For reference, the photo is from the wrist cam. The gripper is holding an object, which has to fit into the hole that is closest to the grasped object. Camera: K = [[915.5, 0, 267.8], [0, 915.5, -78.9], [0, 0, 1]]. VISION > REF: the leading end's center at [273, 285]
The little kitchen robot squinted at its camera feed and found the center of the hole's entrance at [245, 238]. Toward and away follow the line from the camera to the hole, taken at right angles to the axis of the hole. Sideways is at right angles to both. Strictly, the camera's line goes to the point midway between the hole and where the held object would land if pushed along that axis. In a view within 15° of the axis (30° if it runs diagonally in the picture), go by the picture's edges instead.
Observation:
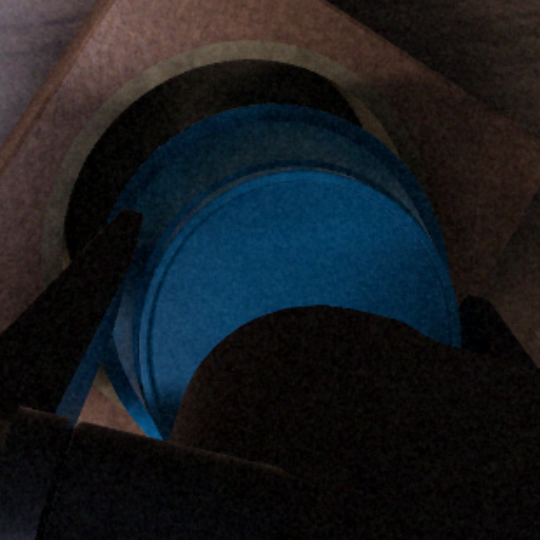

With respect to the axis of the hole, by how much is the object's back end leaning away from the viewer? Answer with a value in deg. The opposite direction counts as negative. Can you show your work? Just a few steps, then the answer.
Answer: Leading end at [273, 285]
10 mm back along its center line: [279, 295]
If it were straight, that would be at [284, 304]
The difference has a component of 9.2 px toward the viewer
At about 4.78 px/mm, that's 9.2 / 4.78 = 1.9 mm
Its back end leans asin(1.9 / 10) = 11° that way, so its leading end points away from the viewer
=> -11
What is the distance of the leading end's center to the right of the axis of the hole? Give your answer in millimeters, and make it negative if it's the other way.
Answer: 0.5
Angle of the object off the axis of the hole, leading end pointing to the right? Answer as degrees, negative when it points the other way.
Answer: 0
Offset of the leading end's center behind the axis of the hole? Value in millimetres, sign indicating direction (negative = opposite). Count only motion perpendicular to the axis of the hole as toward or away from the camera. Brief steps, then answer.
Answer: Leading end at [273, 285], hole at [245, 238]
Gap along the axis ≈ 8.0 mm
Pushed straight in, it lands at [265, 271]
Its miss has a component of 39.0 px away from the viewer
Scale that way ≈ 4.4 px/mm
Offset = 39.0 / 4.4 = 8.9 mm
=> 8.9
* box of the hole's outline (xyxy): [61, 59, 414, 418]
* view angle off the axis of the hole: 21 degrees
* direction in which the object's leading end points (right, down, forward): [-0.11, 0.18, 0.98]
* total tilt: 11 degrees
